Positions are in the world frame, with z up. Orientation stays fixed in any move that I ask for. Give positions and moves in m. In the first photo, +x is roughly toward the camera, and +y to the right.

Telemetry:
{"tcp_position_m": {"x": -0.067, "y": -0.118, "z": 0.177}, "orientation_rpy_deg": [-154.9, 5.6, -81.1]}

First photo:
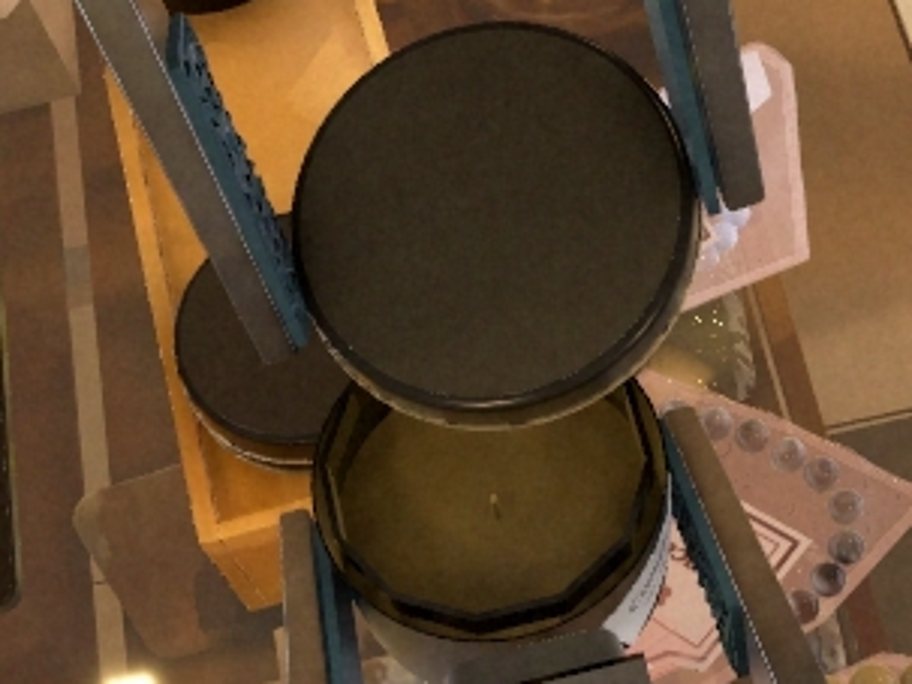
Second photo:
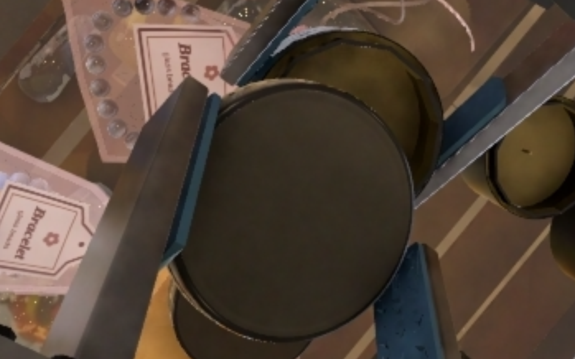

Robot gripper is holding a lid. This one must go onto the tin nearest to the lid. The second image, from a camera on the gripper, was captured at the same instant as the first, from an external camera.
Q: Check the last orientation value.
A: [-154.9, 5.6, -81.1]
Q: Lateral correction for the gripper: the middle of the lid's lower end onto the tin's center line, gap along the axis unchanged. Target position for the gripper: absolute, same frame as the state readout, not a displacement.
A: {"x": -0.040, "y": -0.126, "z": 0.177}
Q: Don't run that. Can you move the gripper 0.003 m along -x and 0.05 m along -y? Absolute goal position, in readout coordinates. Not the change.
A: {"x": -0.070, "y": -0.168, "z": 0.177}
